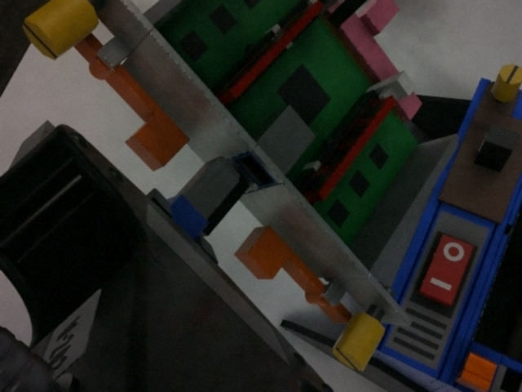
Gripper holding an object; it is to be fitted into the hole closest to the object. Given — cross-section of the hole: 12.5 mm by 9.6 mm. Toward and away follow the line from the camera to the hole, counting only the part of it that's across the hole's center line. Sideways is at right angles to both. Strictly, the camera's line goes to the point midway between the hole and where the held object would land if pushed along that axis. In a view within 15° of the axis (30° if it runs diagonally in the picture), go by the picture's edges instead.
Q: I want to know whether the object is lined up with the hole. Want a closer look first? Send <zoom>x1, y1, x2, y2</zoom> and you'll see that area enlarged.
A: <zoom>130, 60, 300, 230</zoom>
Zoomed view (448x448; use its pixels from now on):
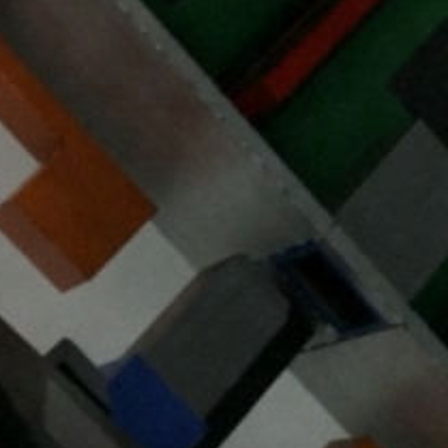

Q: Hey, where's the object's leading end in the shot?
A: (255, 281)

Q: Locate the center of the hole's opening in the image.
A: (328, 292)

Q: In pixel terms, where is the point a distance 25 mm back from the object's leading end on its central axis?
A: (144, 406)

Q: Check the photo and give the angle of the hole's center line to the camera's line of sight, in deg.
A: 62 degrees

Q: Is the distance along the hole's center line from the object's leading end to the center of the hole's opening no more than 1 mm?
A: no

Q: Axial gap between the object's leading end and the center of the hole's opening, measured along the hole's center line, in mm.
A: 8.6 mm

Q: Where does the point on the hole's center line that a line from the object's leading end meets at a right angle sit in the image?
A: (293, 332)

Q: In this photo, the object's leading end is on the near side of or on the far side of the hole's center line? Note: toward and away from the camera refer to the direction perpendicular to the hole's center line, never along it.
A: near side

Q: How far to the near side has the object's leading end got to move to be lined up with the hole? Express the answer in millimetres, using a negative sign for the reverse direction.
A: -4.0

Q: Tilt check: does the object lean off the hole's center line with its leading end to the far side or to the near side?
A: far side

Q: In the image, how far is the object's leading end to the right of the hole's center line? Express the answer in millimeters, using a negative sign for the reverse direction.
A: -8.8
